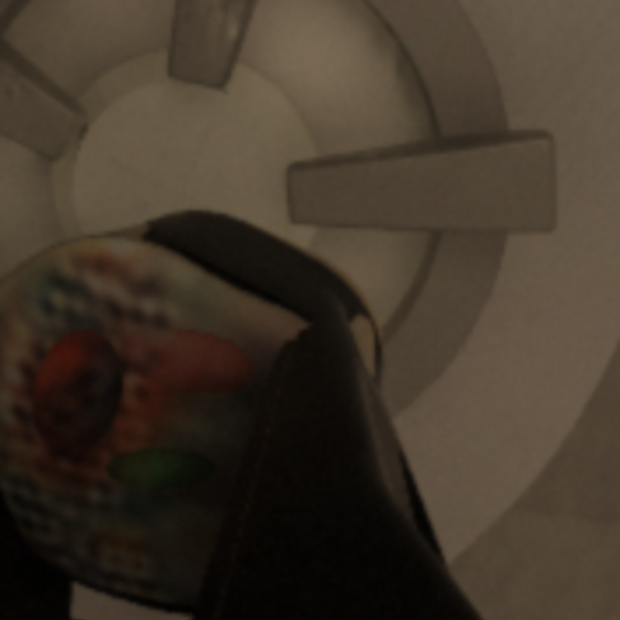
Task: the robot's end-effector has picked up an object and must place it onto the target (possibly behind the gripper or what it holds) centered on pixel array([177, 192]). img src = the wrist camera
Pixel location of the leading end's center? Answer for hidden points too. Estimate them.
(225, 367)
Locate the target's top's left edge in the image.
(71, 188)
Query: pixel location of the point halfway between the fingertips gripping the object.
(176, 363)
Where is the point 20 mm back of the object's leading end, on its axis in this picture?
(182, 463)
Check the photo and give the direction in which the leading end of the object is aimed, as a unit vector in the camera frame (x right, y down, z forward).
[0.16, -0.19, 0.97]
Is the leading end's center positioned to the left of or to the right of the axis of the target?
Right
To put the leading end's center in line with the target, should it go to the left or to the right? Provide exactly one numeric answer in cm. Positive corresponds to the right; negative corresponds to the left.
-2.3
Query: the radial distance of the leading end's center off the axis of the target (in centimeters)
2.3 cm
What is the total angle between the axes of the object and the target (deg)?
1°
